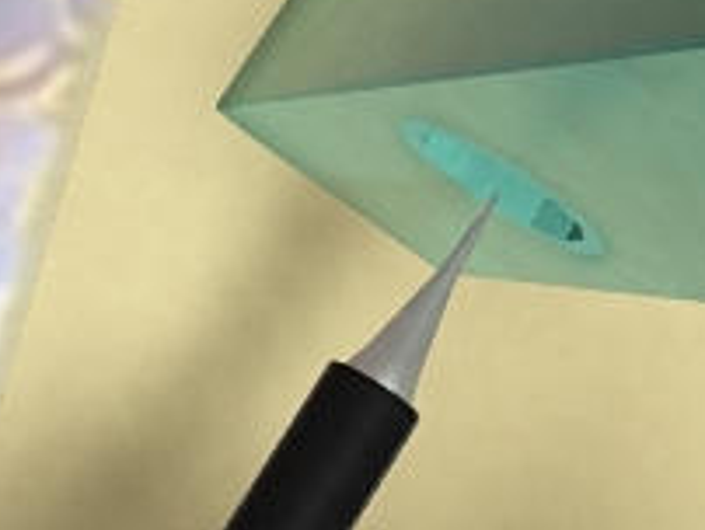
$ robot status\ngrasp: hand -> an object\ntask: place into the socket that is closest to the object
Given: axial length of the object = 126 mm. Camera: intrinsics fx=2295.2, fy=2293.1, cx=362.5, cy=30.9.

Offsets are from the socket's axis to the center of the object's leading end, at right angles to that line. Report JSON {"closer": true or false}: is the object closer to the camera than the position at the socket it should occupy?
{"closer": true}
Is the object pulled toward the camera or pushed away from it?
pulled
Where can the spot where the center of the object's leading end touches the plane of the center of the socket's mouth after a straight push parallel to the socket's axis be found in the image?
(507, 179)
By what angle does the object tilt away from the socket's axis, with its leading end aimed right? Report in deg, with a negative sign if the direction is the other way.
0
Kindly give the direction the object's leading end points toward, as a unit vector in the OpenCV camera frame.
[0.53, -0.81, 0.23]
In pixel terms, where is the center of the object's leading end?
(499, 190)
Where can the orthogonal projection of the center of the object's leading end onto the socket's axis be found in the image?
(493, 199)
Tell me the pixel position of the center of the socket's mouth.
(500, 187)
